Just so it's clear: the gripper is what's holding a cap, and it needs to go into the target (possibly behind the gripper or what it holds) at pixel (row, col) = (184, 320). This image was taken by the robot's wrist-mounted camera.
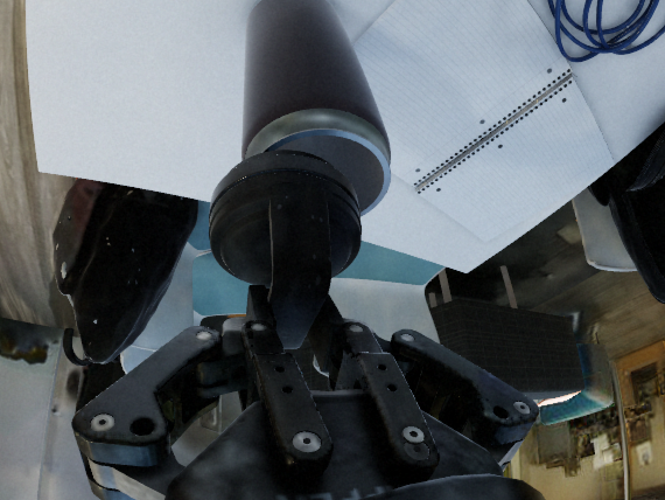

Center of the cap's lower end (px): [283, 200]
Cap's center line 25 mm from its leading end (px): [285, 236]
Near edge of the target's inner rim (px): [318, 134]
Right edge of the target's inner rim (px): [384, 181]
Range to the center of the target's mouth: 21.2 cm
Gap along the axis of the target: 7 mm
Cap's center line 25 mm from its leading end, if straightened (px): [285, 238]
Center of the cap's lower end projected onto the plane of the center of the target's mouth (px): [283, 190]
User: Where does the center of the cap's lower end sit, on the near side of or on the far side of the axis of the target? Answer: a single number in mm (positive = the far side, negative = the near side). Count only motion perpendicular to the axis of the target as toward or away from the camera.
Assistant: 3
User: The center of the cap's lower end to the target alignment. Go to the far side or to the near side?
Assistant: Near side
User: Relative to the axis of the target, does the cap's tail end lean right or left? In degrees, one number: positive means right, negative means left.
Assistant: 1
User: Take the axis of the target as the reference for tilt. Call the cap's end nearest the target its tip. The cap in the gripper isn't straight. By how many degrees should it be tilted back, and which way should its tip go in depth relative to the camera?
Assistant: 4°, tip toward the camera
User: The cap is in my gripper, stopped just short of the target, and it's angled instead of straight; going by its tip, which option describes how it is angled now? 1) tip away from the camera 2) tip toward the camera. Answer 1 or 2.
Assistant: 1
